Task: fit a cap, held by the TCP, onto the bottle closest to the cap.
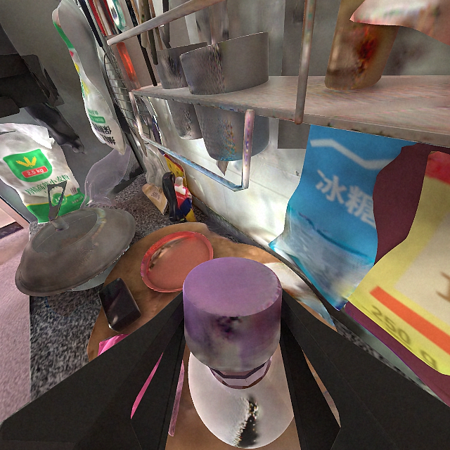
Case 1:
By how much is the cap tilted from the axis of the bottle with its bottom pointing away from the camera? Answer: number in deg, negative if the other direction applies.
-22
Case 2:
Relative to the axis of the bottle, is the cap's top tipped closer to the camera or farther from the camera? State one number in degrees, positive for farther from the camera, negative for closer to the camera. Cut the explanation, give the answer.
22
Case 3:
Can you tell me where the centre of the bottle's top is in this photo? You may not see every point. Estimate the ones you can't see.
(234, 333)
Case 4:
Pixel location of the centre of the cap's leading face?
(231, 324)
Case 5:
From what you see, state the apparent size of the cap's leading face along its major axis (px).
96 px
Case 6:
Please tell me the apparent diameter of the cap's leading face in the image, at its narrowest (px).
80 px
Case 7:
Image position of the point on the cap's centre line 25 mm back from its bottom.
(231, 284)
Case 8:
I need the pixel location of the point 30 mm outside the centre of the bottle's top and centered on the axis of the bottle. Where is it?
(228, 312)
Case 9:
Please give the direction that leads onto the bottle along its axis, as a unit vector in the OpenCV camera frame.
[0.13, 0.71, 0.69]
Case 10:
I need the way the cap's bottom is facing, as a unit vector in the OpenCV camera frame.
[0.01, 0.94, 0.33]
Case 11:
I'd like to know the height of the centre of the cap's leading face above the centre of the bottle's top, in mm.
14.8 mm
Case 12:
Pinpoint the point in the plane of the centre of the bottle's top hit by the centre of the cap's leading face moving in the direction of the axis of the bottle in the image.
(234, 333)
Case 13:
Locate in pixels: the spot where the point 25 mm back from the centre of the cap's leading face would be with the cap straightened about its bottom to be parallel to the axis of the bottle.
(225, 303)
